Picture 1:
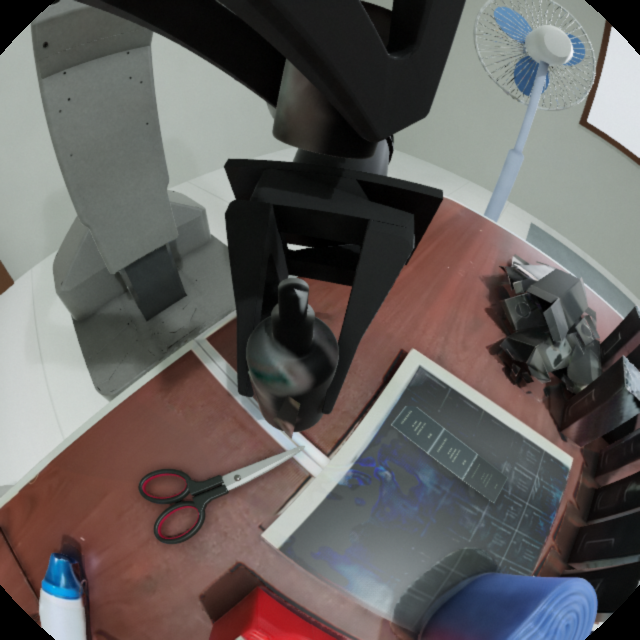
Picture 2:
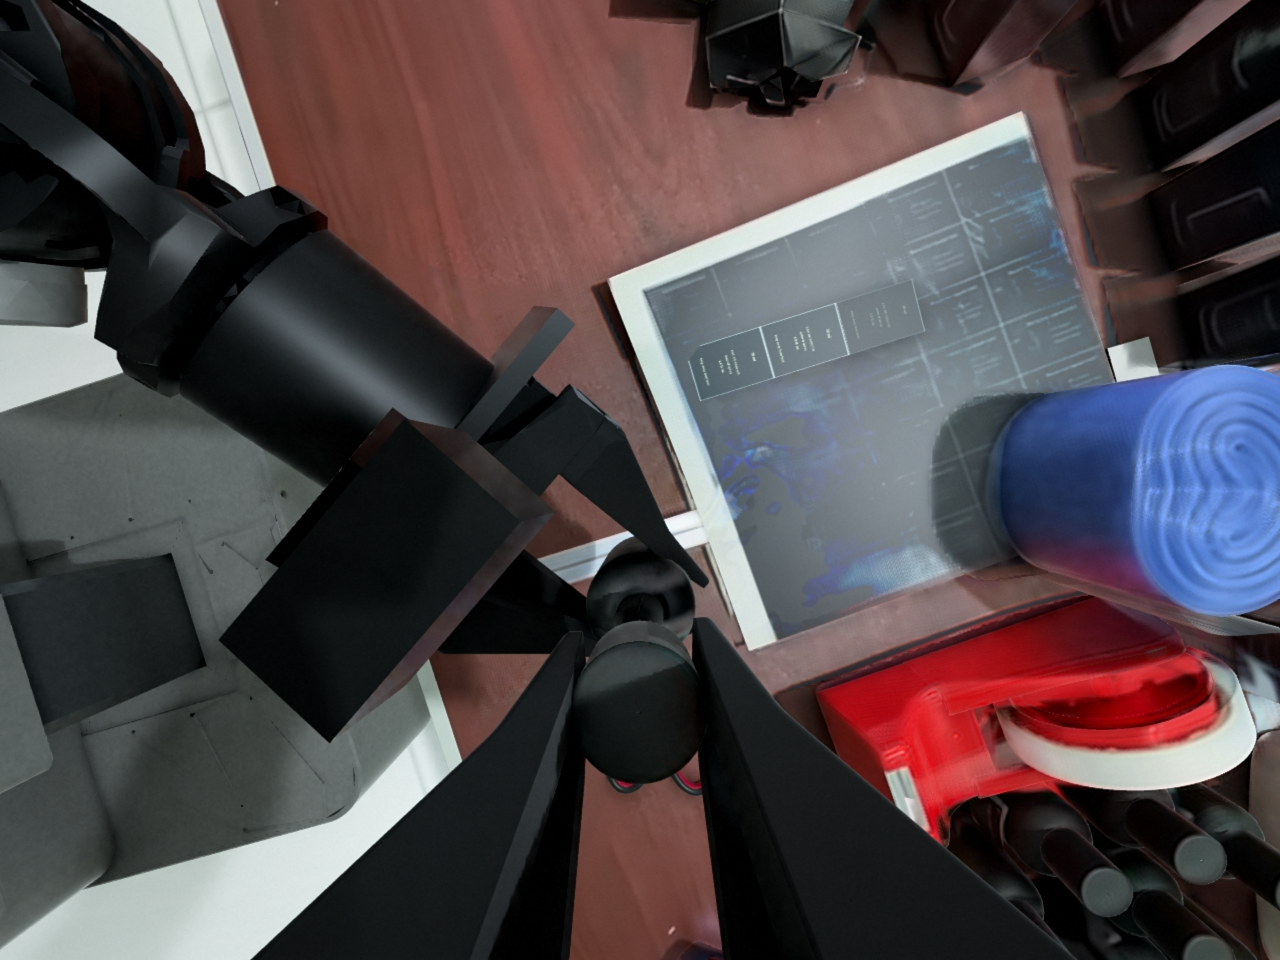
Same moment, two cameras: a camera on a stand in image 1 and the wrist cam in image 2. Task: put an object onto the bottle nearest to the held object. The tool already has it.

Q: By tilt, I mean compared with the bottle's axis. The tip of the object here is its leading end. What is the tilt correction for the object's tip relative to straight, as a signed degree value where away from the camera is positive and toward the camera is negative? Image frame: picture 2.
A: -9°
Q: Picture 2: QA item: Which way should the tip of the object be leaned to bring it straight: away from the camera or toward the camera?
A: The tip should be leaned 9° toward the camera.
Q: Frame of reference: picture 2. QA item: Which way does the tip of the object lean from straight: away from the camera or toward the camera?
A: The tip leans 9° away from the camera.
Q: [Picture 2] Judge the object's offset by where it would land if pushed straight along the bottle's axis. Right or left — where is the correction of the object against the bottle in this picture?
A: Left
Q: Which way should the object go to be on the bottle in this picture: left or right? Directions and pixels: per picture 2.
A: left
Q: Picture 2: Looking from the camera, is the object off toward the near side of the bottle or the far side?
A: Near side
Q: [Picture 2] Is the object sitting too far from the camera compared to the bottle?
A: No
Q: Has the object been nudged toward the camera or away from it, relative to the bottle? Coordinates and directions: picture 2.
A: Toward it
